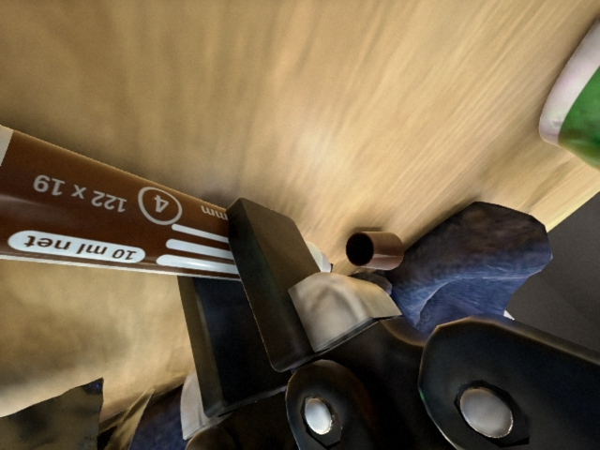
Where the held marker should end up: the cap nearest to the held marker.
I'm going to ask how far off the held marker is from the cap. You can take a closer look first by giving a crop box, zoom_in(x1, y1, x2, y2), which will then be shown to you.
zoom_in(300, 200, 410, 310)
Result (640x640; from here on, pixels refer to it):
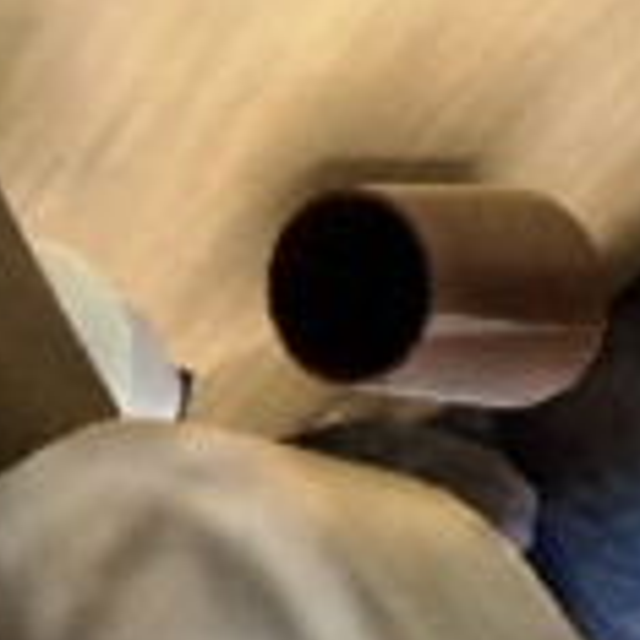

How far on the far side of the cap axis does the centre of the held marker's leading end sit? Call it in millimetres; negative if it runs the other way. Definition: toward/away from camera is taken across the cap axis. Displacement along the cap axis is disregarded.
+7.0

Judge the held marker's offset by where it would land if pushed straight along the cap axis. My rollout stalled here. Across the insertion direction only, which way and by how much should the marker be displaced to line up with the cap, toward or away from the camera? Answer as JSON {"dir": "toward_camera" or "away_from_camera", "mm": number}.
{"dir": "toward_camera", "mm": 7.0}

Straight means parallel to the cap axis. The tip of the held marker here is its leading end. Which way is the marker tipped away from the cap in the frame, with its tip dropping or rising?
dropping

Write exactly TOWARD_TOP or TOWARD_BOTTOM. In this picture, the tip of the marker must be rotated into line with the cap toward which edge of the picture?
TOWARD_TOP

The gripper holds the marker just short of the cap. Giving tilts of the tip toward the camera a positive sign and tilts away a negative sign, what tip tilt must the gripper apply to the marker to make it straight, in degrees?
+11°
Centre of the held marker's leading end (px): (187, 398)
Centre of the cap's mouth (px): (345, 286)
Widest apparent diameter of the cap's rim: 183 px
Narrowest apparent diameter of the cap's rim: 154 px
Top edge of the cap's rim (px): (344, 194)
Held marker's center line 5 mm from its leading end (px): (152, 390)
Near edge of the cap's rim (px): (427, 284)
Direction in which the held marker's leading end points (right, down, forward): [0.58, 0.25, 0.77]
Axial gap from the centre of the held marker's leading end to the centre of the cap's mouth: 10.2 mm
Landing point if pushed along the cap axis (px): (272, 396)
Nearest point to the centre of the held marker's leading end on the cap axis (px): (261, 281)
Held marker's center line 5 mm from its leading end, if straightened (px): (141, 399)
